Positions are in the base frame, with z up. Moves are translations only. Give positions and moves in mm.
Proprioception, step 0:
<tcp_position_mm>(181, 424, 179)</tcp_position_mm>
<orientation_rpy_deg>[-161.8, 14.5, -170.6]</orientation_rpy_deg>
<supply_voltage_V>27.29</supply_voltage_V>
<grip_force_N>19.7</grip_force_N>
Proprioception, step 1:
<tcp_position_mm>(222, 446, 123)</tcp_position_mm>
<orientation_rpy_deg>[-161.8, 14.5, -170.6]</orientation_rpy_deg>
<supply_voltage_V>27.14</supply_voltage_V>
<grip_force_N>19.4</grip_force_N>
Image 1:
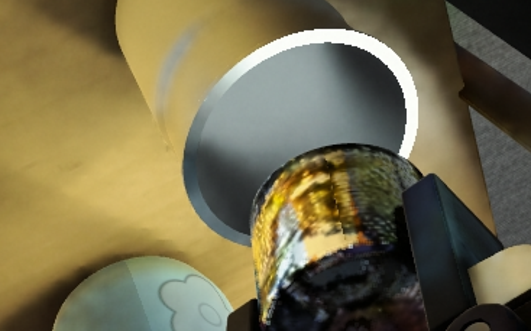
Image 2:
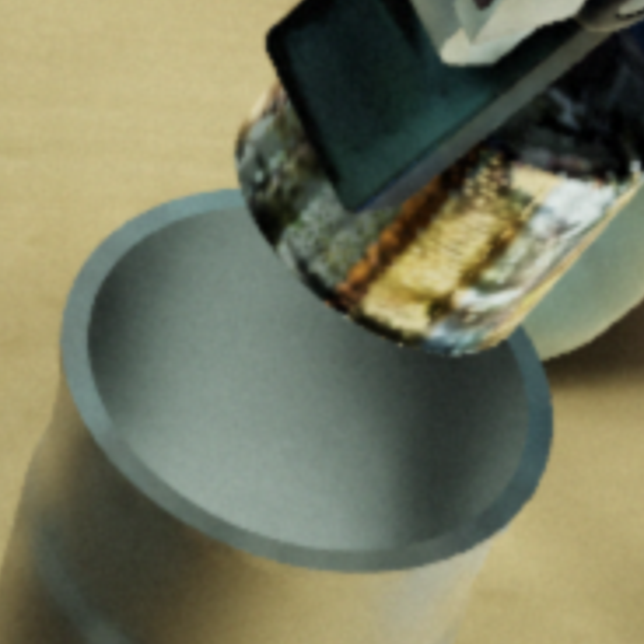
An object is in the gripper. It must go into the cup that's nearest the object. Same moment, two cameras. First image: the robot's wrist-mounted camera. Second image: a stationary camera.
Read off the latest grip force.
19.4 N
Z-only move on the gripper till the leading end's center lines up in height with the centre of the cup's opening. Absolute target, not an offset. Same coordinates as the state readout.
(222, 446, 100)
